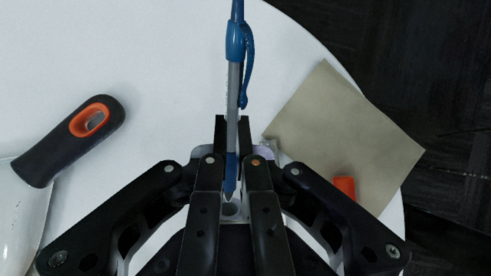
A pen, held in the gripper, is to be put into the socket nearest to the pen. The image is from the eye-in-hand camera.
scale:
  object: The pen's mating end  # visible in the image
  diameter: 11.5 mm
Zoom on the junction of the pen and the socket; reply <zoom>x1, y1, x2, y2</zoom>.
<zoom>170, 130, 280, 240</zoom>
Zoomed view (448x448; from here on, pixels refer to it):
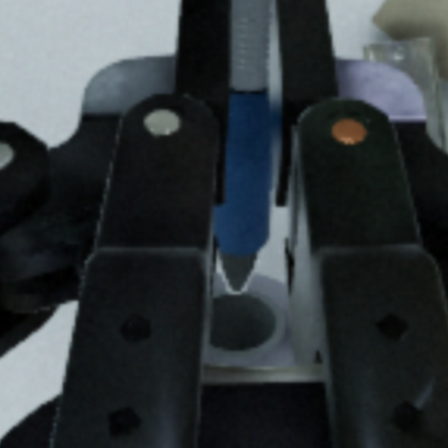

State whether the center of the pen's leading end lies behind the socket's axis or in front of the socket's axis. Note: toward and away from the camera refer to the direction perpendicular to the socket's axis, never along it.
In front

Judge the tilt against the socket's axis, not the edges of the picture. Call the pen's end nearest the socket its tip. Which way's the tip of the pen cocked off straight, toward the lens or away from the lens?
Away

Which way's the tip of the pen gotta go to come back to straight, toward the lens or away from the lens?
Toward
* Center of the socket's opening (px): (235, 321)
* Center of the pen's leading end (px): (236, 285)
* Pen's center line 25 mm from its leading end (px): (241, 197)
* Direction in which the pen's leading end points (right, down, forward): [-0.08, 0.79, 0.60]
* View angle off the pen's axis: 38°
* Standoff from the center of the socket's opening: 16 mm
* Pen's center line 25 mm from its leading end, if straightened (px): (242, 178)
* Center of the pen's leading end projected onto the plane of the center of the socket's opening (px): (232, 347)
